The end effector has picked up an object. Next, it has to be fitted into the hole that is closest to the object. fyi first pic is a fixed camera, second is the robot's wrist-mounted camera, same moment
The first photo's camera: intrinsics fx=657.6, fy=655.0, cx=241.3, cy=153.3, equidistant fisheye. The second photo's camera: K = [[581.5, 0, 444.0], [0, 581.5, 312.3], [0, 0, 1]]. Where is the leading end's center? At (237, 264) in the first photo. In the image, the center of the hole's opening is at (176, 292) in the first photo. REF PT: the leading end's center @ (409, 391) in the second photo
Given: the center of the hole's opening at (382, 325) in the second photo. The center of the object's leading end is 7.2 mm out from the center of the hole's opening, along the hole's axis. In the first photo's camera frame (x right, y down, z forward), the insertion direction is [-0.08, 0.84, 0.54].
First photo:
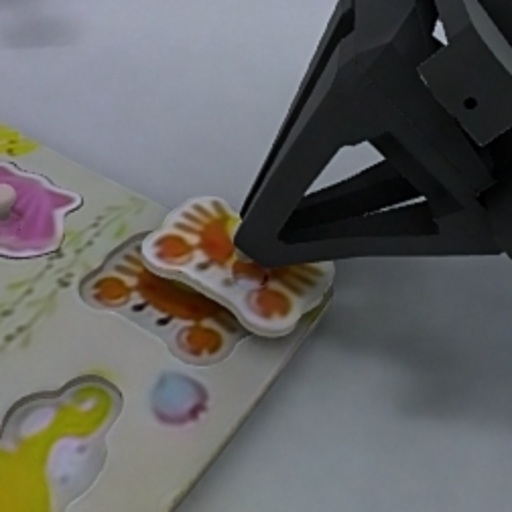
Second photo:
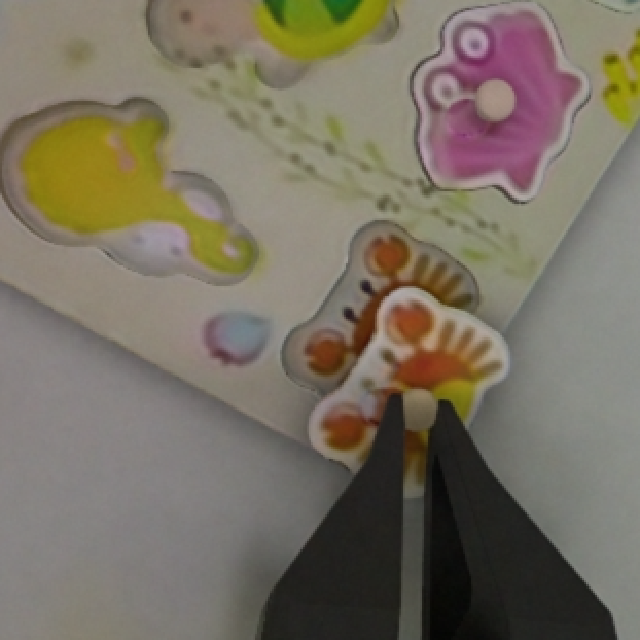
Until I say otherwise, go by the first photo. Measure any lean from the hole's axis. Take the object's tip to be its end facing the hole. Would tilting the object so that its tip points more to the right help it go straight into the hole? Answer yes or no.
yes
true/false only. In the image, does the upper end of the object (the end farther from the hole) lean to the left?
false
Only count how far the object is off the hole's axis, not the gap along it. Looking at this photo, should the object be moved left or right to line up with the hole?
It should be moved left.
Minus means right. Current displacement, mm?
-19.3 mm
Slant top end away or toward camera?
away
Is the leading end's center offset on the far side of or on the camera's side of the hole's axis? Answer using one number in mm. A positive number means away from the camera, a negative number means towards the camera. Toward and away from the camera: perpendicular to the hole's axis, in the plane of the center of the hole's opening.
7.6
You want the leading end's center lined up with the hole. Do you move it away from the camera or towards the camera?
towards
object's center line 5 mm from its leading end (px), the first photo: (240, 253)
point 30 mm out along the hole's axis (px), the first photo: (177, 220)
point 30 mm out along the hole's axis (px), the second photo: (393, 332)
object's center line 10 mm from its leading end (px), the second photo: (413, 401)
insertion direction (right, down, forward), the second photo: [-0.20, -0.04, 0.98]
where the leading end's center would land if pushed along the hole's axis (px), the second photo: (406, 387)
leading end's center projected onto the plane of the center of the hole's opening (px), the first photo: (236, 280)
